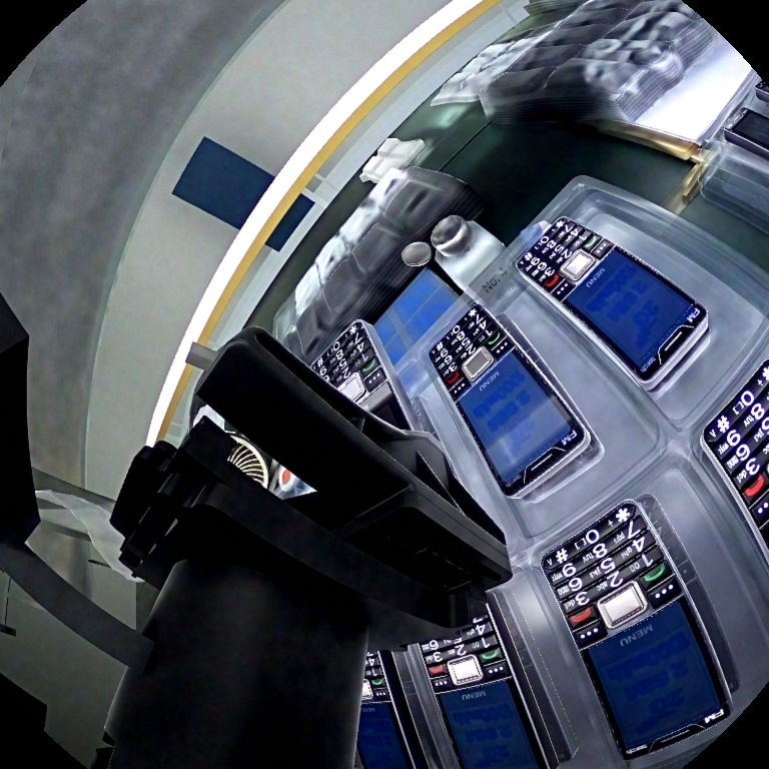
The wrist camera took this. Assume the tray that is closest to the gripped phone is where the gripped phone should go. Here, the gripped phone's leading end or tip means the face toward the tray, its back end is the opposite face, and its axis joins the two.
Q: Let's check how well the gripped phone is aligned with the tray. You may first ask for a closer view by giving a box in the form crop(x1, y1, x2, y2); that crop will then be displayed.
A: crop(200, 160, 640, 600)
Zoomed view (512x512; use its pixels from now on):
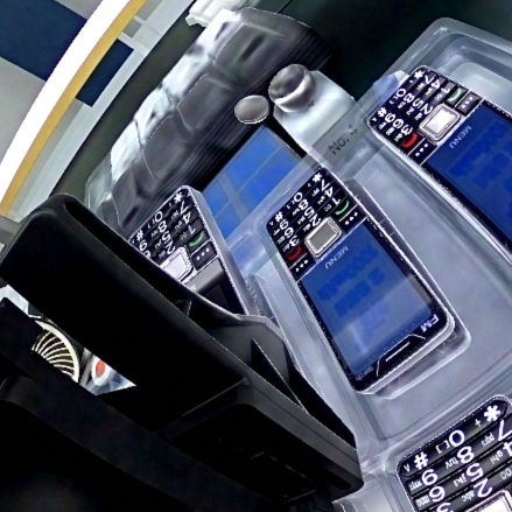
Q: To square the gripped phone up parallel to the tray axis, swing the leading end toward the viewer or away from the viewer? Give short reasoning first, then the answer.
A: Leading end at (207,306)
10 mm back along its center line: (193,303)
If it were straight, that would be at (191,301)
The difference has a component of 2.4 px toward the viewer
At about 1.27 px/mm, that's 2.4 / 1.27 = 1.9 mm
Its back end leans asin(1.9 / 10) = 11° that way, so its leading end points away from the viewer
Answer: Toward
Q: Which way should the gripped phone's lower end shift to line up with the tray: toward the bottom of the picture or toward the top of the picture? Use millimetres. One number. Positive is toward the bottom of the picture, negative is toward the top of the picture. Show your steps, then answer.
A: Leading end at (207,306), tray at (244,365)
Gap along the axis ≈ 31.3 mm
Pushed straight in, it lands at (250,322)
Its miss has a component of 42.3 px toward the top of the picture
Scale that way ≈ 1.88 px/mm
Offset = 42.3 / 1.88 = 22.5 mm
Answer: 22.5
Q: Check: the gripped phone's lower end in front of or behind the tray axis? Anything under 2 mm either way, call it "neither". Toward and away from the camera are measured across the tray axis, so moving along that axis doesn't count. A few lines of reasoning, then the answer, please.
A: Leading end at (207,306), tray at (244,365)
Gap along the axis ≈ 31.3 mm
Pushed straight in, it lands at (250,322)
Its miss has a component of 7.6 px away from the viewer
Scale that way ≈ 1.35 px/mm
Offset = 7.6 / 1.35 = 5.6 mm
Answer: Behind
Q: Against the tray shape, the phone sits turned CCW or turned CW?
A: CW
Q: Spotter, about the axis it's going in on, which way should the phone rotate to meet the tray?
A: Counterclockwise
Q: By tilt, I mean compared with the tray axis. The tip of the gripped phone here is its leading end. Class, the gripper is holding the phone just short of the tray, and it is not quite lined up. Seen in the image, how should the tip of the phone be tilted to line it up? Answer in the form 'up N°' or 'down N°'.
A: down 5°
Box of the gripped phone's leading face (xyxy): [145, 193, 299, 437]
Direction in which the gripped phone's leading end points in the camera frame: [0.62, 0.24, 0.75]
